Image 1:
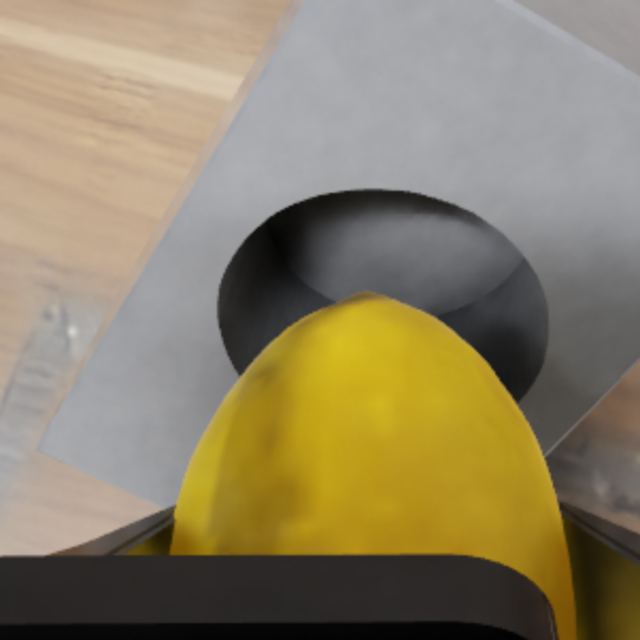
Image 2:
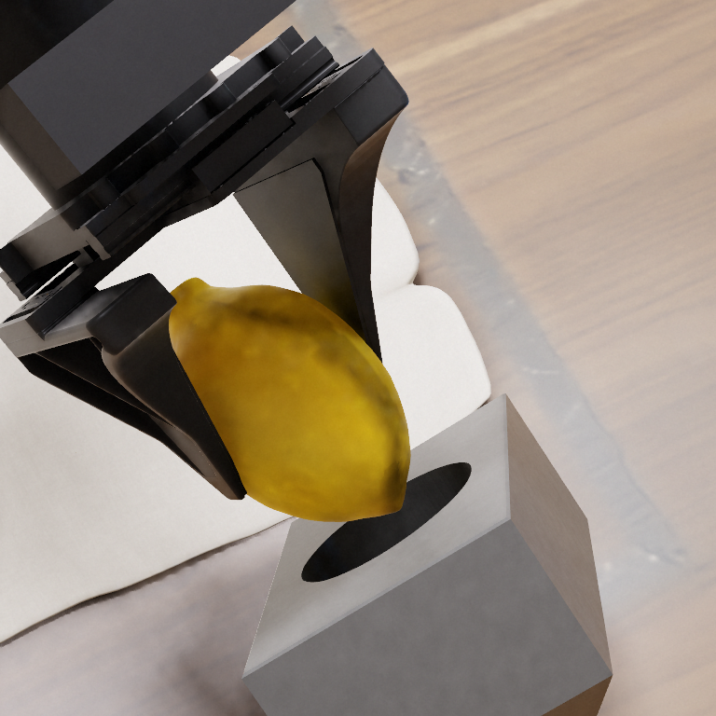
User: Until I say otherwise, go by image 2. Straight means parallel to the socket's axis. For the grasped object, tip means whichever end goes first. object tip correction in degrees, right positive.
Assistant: -12.1

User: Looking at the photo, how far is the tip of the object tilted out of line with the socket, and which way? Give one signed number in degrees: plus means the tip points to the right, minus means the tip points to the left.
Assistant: 12.1°

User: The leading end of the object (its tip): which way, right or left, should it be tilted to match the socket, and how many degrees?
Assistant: Left, 12.1°

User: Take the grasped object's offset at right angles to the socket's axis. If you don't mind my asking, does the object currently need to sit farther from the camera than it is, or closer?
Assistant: farther

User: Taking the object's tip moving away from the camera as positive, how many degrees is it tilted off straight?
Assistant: -20.7°

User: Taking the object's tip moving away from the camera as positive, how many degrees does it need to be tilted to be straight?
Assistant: 20.7°

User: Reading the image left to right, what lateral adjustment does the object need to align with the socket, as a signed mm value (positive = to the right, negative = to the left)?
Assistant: -5.5 mm

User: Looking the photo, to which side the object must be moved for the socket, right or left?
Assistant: Left
